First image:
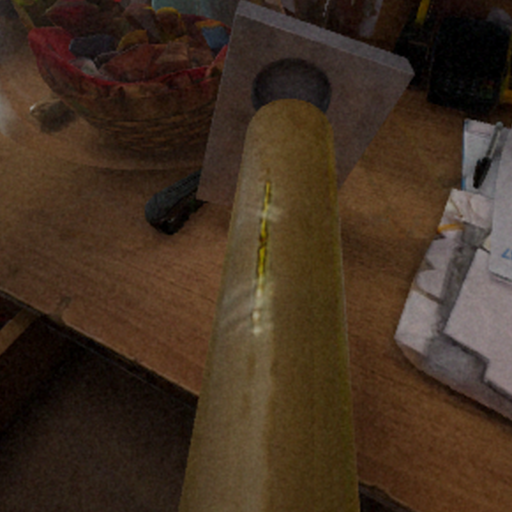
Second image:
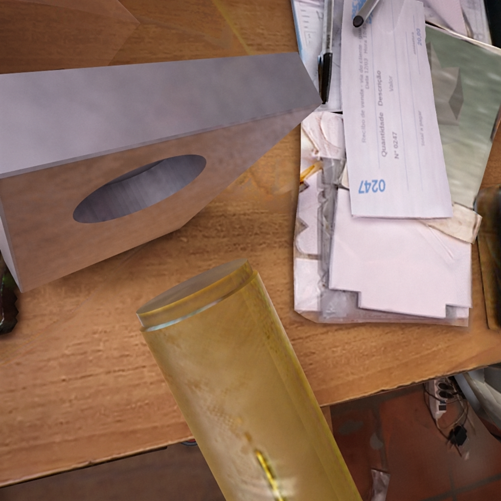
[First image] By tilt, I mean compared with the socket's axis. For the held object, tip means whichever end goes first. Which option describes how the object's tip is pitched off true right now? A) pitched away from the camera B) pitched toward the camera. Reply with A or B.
B
